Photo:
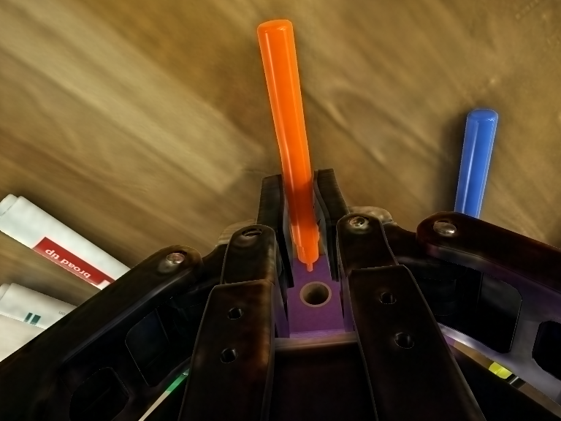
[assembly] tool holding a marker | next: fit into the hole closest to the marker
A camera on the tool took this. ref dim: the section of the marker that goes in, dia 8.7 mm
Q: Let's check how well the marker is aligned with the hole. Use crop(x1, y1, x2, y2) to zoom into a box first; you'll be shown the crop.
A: crop(230, 190, 360, 320)
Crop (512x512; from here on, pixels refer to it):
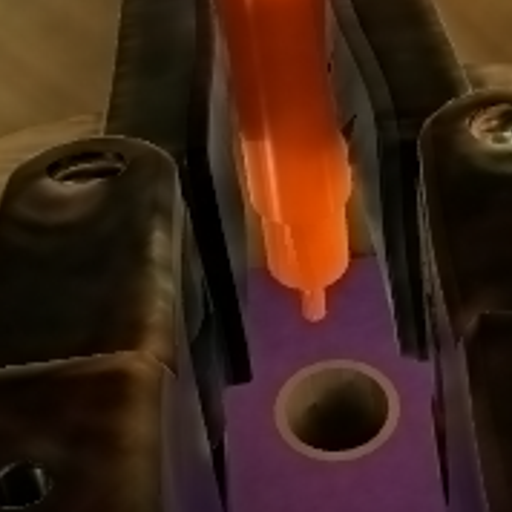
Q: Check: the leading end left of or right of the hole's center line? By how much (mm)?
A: 0.8 mm left
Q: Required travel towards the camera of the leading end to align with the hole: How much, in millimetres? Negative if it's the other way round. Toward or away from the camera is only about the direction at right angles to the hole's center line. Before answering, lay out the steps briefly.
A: Leading end at [315, 317], hole at [336, 408]
Gap along the axis ≈ 5.1 mm
Pushed straight in, it lands at [319, 347]
Its miss has a component of 63.0 px away from the camera
Scale that way ≈ 7.19 px/mm
Offset = 63.0 / 7.19 = 8.8 mm
Answer: 8.8
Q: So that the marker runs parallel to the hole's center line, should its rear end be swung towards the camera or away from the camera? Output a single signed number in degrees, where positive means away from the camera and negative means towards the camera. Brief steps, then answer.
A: Leading end at [315, 317]
30 mm back along its center line: [286, 115]
If it were straight, that would be at [284, 111]
The difference has a component of 3.7 px towards the camera
At about 6.62 px/mm, that's 3.7 / 6.62 = 0.6 mm
Its rear end leans asin(0.6 / 30) = 1° that way, so its leading end points away from the camera
Answer: 1
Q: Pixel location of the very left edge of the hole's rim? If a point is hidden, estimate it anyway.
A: [284, 415]
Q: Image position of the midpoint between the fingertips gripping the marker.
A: [276, 28]
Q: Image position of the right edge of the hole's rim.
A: [388, 401]
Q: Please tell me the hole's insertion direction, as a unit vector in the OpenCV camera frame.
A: [0.15, 0.77, 0.62]
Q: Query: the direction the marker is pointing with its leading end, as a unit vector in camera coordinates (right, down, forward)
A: [0.15, 0.76, 0.63]
